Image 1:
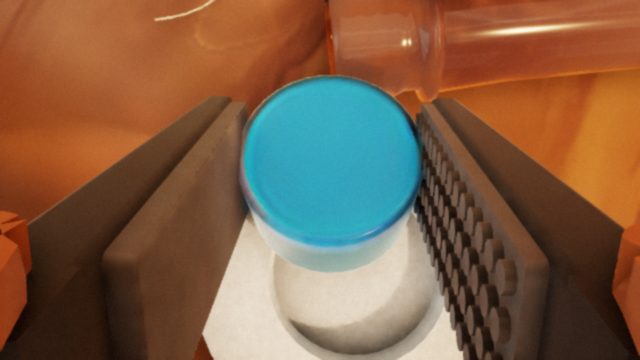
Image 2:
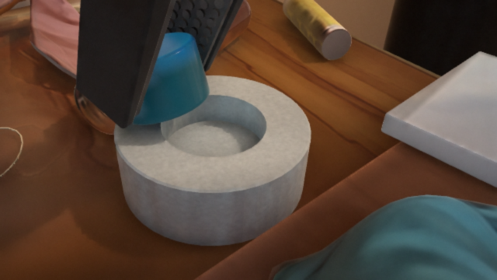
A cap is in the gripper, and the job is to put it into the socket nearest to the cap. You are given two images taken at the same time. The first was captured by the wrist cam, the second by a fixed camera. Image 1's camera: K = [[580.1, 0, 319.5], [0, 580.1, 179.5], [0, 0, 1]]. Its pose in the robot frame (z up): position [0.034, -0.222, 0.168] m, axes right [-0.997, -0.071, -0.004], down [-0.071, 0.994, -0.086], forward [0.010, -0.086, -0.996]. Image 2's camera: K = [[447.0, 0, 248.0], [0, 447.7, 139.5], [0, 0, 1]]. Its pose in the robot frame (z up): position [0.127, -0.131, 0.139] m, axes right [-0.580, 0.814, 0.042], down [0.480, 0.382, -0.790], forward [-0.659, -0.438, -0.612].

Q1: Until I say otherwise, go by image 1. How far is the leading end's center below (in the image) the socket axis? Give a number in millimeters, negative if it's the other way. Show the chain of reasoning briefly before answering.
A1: Leading end at (330, 195), socket at (358, 275)
Gap along the axis ≈ 5.6 mm
Pushed straight in, it lands at (330, 197)
Its miss has a component of 78.3 px toward the top of the picture
Scale that way ≈ 4.76 px/mm
Offset = 78.3 / 4.76 = 16.4 mm
=> -16.4

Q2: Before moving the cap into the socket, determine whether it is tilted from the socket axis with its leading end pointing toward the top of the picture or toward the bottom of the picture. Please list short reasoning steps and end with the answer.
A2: Leading end at (330, 195)
20 mm back along its center line: (330, 153)
If it were straight, that would be at (332, 188)
The difference has a component of 35.1 px toward the top of the picture
At about 5.87 px/mm, that's 35.1 / 5.87 = 6.0 mm
Its rear end leans asin(6.0 / 20) = 17° that way, so its leading end points toward the bottom of the picture
=> down

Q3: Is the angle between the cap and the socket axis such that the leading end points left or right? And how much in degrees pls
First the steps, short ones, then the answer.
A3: Leading end at (330, 195)
20 mm back along its center line: (330, 153)
If it were straight, that would be at (332, 188)
The difference has a component of 2.2 px left
At about 5.9 px/mm, that's 2.2 / 5.9 = 0.4 mm
Its rear end leans asin(0.4 / 20) = 1° that way, so its leading end points right
=> 1° right

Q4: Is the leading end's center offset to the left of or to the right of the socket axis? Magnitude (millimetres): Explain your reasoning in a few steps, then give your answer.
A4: Leading end at (330, 195), socket at (358, 275)
Gap along the axis ≈ 5.6 mm
Pushed straight in, it lands at (330, 197)
Its miss has a component of 27.6 px left
Scale that way ≈ 4.74 px/mm
Offset = 27.6 / 4.74 = 5.8 mm
=> 5.8 mm left
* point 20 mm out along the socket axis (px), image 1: (365, 284)
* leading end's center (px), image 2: (166, 102)
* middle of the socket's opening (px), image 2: (214, 123)
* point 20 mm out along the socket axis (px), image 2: (213, 74)
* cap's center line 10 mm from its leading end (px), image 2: (157, 77)
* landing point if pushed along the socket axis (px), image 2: (167, 115)

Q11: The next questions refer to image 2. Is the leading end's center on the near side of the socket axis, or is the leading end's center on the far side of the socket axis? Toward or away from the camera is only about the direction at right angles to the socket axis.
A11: far side

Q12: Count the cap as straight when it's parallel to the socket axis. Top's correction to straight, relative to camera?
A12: 10° toward the camera.

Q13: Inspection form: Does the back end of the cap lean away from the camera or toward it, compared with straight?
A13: The back end leans 10° away from the camera.
